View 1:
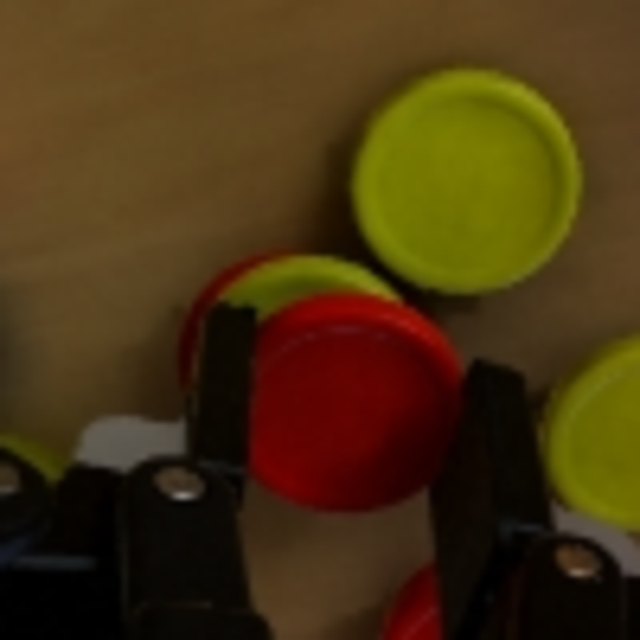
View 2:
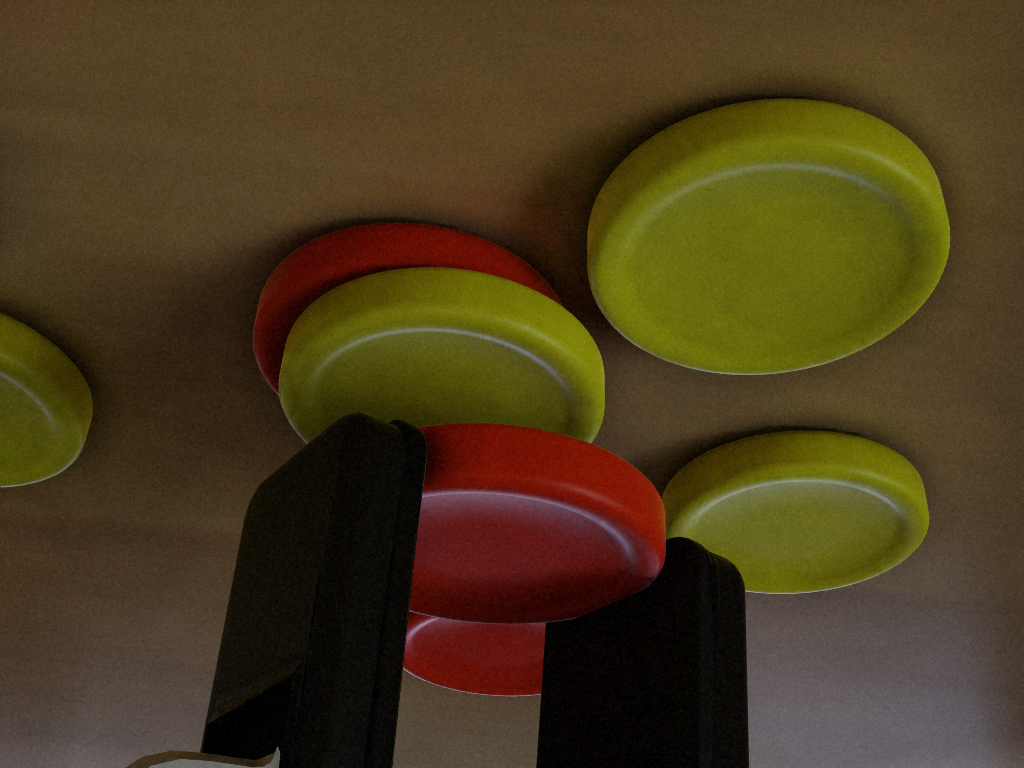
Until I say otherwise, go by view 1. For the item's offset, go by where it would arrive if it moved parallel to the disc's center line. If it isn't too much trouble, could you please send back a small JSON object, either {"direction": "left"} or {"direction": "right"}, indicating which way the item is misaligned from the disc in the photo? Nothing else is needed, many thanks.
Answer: {"direction": "right"}

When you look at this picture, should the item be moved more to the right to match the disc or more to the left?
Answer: left

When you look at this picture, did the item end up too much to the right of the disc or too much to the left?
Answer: right

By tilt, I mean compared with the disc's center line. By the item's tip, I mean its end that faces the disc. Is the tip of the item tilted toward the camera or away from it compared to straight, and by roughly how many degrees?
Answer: Toward the camera, 4°

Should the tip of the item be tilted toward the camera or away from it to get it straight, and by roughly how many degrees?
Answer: Away from the camera, 4°

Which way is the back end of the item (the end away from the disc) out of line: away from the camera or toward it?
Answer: Away from the camera

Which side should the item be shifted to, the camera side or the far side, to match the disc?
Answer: The far side, 2.1 mm.
